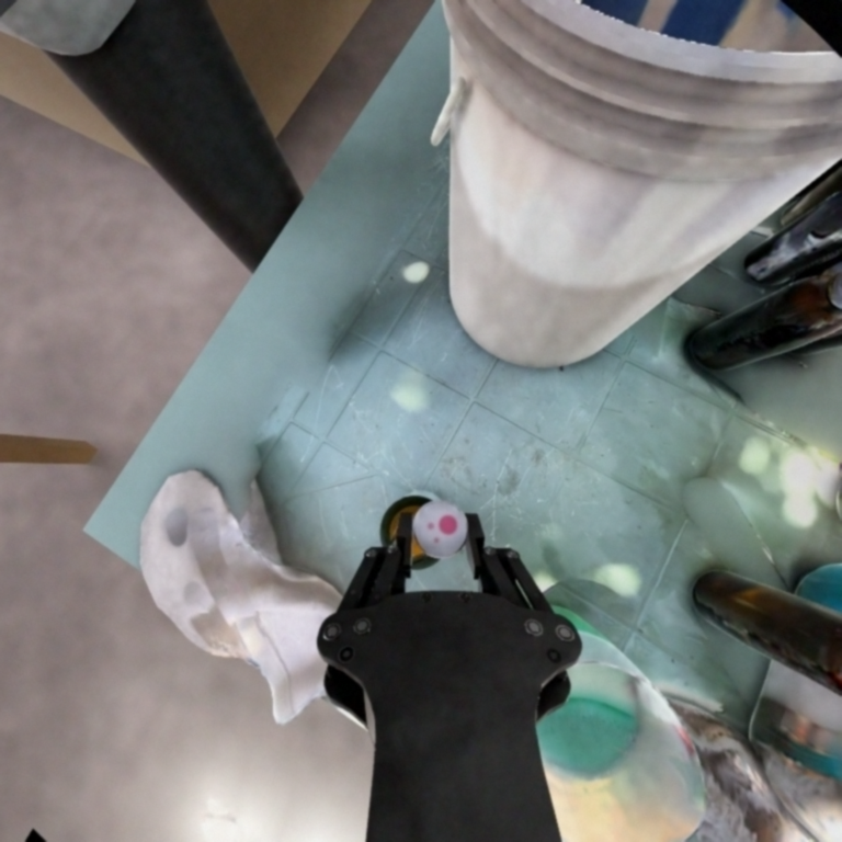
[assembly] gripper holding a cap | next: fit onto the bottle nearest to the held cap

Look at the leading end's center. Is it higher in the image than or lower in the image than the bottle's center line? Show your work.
Leading end at (438, 526), bottle at (410, 544)
Gap along the axis ≈ 6.2 mm
Pushed straight on, it lands at (438, 525)
Its miss has a component of 20.0 px up in the image
Scale that way ≈ 1.78 px/mm
Offset = 20.0 / 1.78 = 11.2 mm
Answer: Higher
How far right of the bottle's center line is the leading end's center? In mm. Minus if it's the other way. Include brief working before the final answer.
Leading end at (438, 526), bottle at (410, 544)
Gap along the axis ≈ 6.2 mm
Pushed straight on, it lands at (438, 525)
Its miss has a component of 28.0 px right
Scale that way ≈ 1.7 px/mm
Offset = 28.0 / 1.7 = 16.5 mm
Answer: 16.5
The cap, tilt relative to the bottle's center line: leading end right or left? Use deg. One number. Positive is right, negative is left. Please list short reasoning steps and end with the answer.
Leading end at (438, 526)
10 mm back along its center line: (439, 527)
If it were straight, that would be at (438, 530)
The difference has a component of 1.3 px right
At about 1.86 px/mm, that's 1.3 / 1.86 = 0.7 mm
Its rear end leans asin(0.7 / 10) = 4° that way, so its leading end points left
Answer: -4
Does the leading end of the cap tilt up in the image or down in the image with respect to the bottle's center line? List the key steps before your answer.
Leading end at (438, 526)
10 mm back along its center line: (439, 527)
If it were straight, that would be at (438, 530)
The difference has a component of 2.1 px up in the image
At about 1.93 px/mm, that's 2.1 / 1.93 = 1.1 mm
Its rear end leans asin(1.1 / 10) = 6° that way, so its leading end points down in the image
Answer: Down
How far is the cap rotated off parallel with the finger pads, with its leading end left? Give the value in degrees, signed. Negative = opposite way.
0
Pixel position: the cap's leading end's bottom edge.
(438, 554)
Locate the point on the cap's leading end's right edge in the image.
(464, 527)
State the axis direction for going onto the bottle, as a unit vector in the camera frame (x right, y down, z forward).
[0.06, 0.16, 0.99]
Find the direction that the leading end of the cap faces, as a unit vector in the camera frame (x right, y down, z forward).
[-0.01, 0.27, 0.96]
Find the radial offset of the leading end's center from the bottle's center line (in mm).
19.9 mm
